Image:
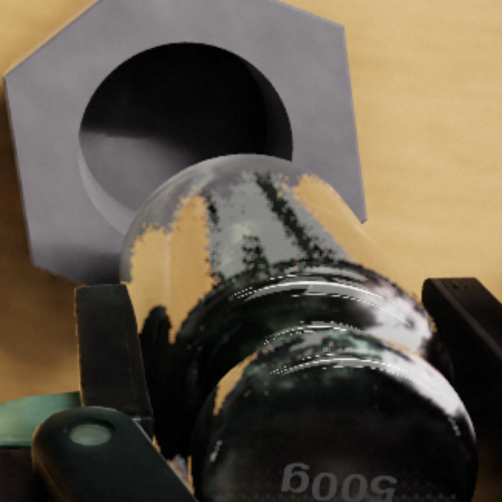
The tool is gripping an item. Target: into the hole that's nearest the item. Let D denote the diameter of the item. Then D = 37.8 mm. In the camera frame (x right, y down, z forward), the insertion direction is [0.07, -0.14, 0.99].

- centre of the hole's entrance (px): (184, 149)
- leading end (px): (238, 265)
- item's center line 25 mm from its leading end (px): (272, 338)
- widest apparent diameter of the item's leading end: 244 px
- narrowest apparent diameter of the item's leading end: 220 px
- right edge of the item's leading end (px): (359, 264)
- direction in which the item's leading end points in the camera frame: [0.01, -0.29, 0.96]
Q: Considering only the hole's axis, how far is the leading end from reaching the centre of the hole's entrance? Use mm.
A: Can't tell exactly when looking along the axis: about 19 to 42 mm. A look from the side would settle it.
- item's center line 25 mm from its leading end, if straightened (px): (262, 311)
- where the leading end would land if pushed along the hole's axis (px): (217, 223)
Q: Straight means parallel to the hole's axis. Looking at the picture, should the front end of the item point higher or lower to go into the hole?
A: lower
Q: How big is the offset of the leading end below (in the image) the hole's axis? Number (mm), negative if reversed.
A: 13.7
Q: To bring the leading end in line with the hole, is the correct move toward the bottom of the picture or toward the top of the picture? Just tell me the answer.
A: up
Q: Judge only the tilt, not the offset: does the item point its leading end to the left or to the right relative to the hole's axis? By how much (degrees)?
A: 4° left
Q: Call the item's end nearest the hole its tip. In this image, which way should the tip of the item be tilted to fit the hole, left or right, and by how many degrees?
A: Right, 4 degrees
